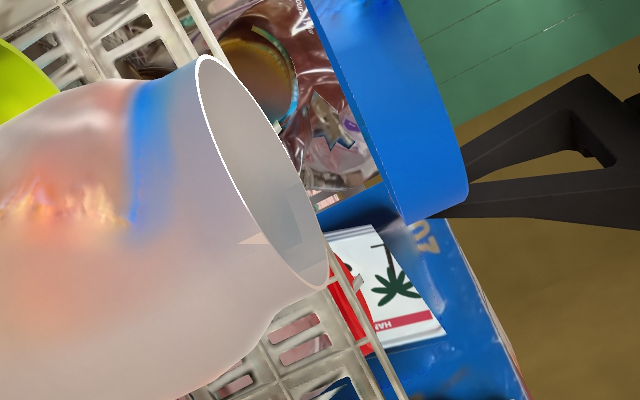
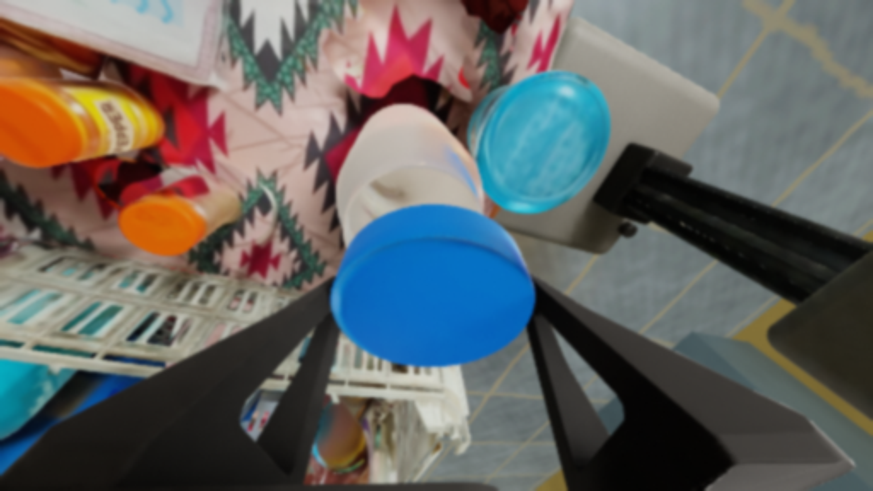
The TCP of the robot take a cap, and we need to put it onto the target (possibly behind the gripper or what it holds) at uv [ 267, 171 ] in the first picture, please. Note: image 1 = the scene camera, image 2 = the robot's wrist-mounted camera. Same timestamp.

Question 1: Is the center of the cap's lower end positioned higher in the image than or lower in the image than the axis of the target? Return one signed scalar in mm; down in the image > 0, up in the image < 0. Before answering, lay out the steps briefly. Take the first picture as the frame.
Leading end at (348, 96), target at (267, 171)
Gap along the axis ≈ 29.0 mm
Pushed straight on, it lands at (257, 144)
Its miss has a component of 28.5 px up in the image
Scale that way ≈ 3.58 px/mm
Offset = 28.5 / 3.58 = 8.0 mm
Answer: -8.0
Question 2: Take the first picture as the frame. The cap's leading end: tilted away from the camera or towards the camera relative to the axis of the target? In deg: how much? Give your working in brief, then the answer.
If it were straight, the cap would be seen about 85° from end-on
It's seen about 92° from end-on
Its rear end leans 92 - 85 = 7° away from the camera, so its leading end points towards the camera
Answer: Towards, 7°
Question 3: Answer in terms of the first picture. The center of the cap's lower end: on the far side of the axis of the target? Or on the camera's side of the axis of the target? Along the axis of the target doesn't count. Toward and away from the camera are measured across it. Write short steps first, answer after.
The first picture: leading end at (348, 96), target at (267, 171)
The second picture: leading end at (433, 282), target at (416, 235)
Let g be the gap along the axis, d the offset away from the first picture's camera, and s the offset downward in the first picture
s ≈ -8.0 mm
In the first picture it looks 29.1 mm out along the axis: 0.97 g + 0.23 d = 29.1
In the second picture it looks 21.4 mm out along the axis: 0.51 g + 0.74 d - 0.44 s = 21.4
Solving: g = 29.0 mm, d = 4.2 mm
Answer: Far side
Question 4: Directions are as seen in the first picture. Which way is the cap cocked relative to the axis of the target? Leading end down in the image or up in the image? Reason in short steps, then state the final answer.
Leading end at (348, 96)
10 mm back along its center line: (381, 81)
If it were straight, that would be at (381, 79)
The difference has a component of 2.1 px down in the image
At about 3.68 px/mm, that's 2.1 / 3.68 = 0.6 mm
Its rear end leans asin(0.6 / 10) = 3° that way, so its leading end points up in the image
Answer: Up
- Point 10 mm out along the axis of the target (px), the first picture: (299, 155)
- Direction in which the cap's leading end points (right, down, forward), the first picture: [-0.91, 0.41, 0.06]
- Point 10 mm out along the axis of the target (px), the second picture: (417, 246)
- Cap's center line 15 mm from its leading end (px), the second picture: (433, 310)
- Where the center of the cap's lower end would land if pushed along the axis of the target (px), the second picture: (426, 247)
